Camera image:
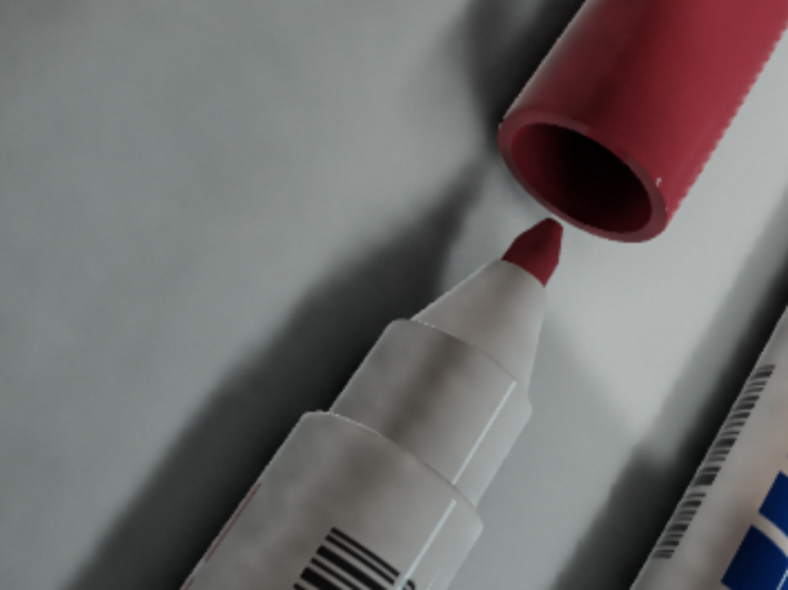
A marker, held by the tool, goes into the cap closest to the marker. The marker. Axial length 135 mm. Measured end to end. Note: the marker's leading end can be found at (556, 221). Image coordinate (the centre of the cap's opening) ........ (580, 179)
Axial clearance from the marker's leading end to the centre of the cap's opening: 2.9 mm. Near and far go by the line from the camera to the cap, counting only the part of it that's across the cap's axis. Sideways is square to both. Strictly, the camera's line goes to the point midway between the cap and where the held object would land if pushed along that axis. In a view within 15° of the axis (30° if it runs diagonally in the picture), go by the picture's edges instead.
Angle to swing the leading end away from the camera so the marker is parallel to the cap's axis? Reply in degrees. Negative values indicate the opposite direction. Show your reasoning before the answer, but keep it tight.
If it were straight, the marker would be seen about 63° from end-on
It's seen about 63° from end-on
Its back end leans 63 - 63 = 0°
=> 0

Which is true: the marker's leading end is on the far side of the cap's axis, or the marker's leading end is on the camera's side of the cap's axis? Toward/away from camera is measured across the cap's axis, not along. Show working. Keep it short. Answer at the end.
Leading end at (556, 221), cap at (580, 179)
Gap along the axis ≈ 2.9 mm
Pushed straight in, it lands at (574, 194)
Its miss has a component of 15.7 px away from the camera
Scale that way ≈ 6.25 px/mm
Offset = 15.7 / 6.25 = 2.5 mm
=> far side

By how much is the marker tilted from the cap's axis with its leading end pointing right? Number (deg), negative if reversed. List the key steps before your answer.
Leading end at (556, 221)
20 mm back along its center line: (418, 432)
If it were straight, that would be at (416, 429)
The difference has a component of 3.8 px right
At about 14.35 px/mm, that's 3.8 / 14.35 = 0.3 mm
Its back end leans asin(0.3 / 20) = 1° that way, so its leading end points left
=> -1
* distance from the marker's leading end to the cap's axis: 2.5 mm
